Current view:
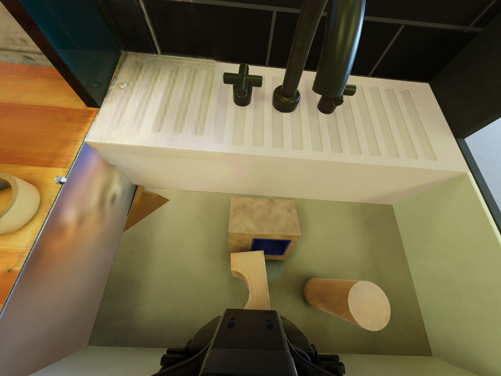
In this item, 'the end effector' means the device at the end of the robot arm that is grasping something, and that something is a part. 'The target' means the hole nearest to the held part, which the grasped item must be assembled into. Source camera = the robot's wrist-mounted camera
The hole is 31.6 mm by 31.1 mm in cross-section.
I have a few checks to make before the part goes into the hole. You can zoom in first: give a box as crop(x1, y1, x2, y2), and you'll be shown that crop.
crop(170, 200, 300, 330)
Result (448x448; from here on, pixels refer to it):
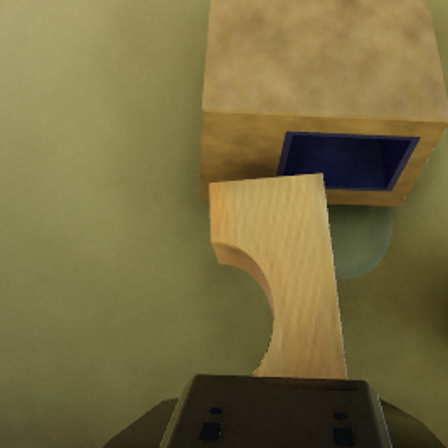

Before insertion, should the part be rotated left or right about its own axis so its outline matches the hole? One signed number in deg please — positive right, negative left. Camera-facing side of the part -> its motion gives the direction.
+6

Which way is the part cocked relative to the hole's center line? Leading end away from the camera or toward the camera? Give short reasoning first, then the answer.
If it were straight, the part would be seen about 67° from end-on
It's seen about 75° from end-on
Its back end leans 75 - 67 = 8° away from the camera, so its leading end points toward the camera
Final answer: Toward

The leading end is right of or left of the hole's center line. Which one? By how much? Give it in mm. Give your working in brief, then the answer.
Leading end at [266, 193], hole at [342, 163]
Gap along the axis ≈ 8.1 mm
Pushed straight in, it lands at [266, 164]
Its miss has a component of 75.8 px left
Scale that way ≈ 3.57 px/mm
Offset = 75.8 / 3.57 = 21.2 mm
Final answer: Left, 21.2 mm

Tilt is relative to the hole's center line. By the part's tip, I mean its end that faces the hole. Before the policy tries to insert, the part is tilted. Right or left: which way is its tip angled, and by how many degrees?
Left, 4 degrees

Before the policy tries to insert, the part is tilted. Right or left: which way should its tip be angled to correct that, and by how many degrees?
Right, 4 degrees

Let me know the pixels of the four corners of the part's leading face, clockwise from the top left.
[208, 182], [322, 172], [316, 202], [217, 211]

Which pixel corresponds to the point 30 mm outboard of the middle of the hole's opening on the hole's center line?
[350, 278]

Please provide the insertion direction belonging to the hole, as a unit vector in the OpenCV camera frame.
[0.00, -0.74, 0.67]

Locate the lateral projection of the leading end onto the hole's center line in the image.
[344, 192]

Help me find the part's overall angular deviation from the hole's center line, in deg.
9°
